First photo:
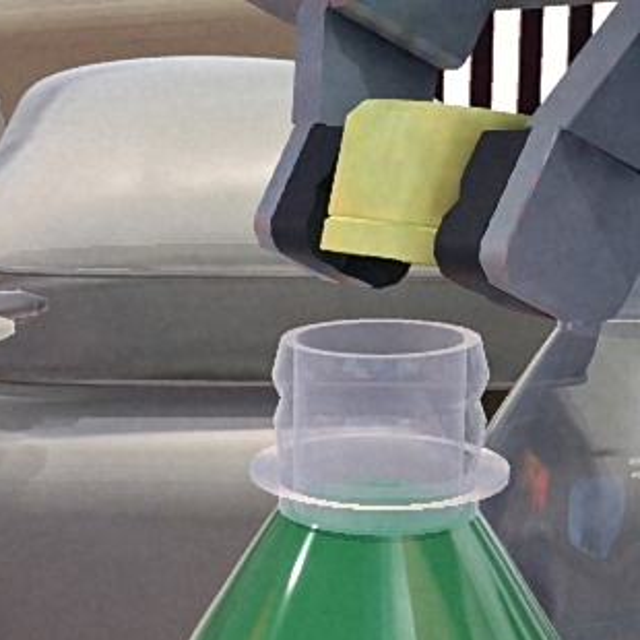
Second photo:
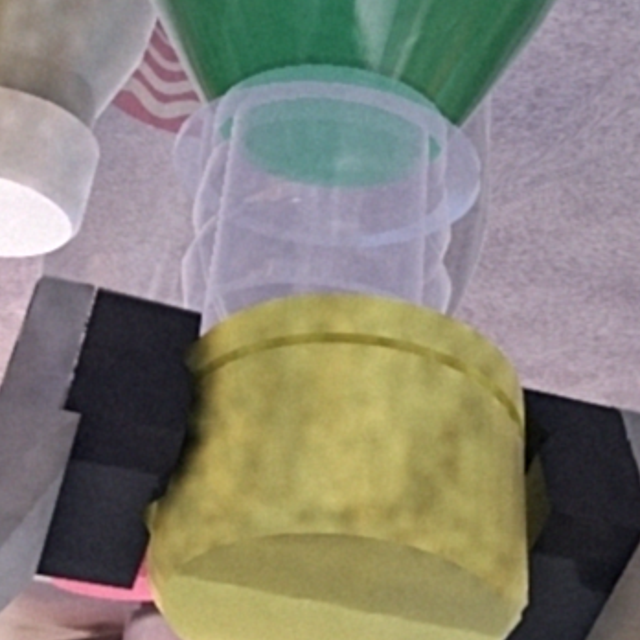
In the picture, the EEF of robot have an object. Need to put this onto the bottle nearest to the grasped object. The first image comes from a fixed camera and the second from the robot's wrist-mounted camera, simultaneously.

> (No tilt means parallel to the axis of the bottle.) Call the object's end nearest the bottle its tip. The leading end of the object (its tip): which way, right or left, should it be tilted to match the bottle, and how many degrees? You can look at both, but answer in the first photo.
Right, 9°
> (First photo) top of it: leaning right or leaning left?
right
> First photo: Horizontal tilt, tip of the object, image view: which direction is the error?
Left
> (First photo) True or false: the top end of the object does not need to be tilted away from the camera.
True
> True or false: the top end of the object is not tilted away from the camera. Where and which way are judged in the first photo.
False
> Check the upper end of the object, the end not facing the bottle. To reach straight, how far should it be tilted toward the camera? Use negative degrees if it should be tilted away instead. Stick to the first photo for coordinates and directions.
10°
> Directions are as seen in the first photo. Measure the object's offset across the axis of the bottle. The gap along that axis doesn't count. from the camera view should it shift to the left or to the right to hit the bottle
to the left
